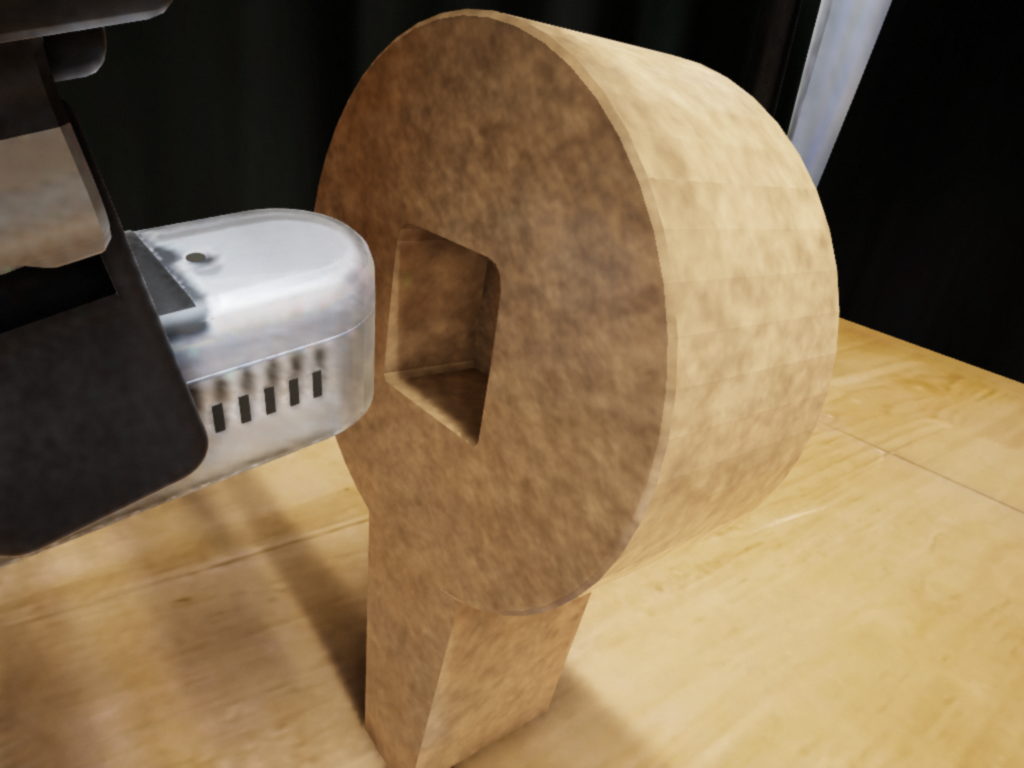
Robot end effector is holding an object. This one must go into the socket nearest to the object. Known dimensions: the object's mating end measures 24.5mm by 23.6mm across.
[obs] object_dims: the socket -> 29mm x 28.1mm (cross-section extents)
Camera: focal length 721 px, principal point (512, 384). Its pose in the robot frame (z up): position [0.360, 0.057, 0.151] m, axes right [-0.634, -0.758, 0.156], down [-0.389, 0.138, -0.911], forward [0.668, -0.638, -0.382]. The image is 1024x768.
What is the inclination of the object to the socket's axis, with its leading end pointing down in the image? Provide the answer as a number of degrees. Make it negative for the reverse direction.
-10
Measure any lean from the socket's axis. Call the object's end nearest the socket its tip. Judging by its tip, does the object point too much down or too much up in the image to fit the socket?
up
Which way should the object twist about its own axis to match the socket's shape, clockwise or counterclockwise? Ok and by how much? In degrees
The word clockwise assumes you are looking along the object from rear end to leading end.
Counterclockwise, 10°
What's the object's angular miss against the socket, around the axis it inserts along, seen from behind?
10 degrees clockwise
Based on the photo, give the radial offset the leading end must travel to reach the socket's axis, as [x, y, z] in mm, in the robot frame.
[0.1, 0.0, -5.3]
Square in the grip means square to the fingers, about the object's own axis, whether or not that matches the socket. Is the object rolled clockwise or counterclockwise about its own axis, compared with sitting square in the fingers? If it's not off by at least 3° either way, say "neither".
Clockwise
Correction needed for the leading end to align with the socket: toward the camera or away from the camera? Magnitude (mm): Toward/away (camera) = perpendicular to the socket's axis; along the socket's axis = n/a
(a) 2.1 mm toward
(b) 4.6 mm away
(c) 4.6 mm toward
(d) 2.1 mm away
d
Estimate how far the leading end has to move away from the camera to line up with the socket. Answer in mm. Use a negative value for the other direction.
+2.1
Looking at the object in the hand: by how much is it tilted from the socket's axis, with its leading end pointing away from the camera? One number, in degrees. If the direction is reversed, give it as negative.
-2
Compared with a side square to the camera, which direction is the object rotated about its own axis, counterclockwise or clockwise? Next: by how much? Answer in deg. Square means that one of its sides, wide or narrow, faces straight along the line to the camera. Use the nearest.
Clockwise, 36°
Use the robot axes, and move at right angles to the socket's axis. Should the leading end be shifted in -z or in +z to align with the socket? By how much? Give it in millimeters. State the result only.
-z, 5.3 mm
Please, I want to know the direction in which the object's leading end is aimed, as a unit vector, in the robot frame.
[0.03, -0.98, 0.18]
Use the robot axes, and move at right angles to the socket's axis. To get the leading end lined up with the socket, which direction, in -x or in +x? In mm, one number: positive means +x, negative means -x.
+0.1
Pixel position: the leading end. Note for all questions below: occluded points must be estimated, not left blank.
(362, 303)
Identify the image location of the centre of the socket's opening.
(436, 329)
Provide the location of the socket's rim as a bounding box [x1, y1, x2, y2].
[383, 217, 506, 449]
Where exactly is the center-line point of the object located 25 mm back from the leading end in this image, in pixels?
(185, 354)
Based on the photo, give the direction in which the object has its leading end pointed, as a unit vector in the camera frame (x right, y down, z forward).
[0.75, -0.31, 0.58]
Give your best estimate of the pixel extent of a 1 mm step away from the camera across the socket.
3.6
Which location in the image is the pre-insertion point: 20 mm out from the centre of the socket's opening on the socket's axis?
(319, 342)
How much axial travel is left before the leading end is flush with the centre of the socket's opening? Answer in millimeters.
13.7 mm
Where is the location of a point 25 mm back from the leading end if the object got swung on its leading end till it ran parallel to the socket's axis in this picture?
(178, 317)
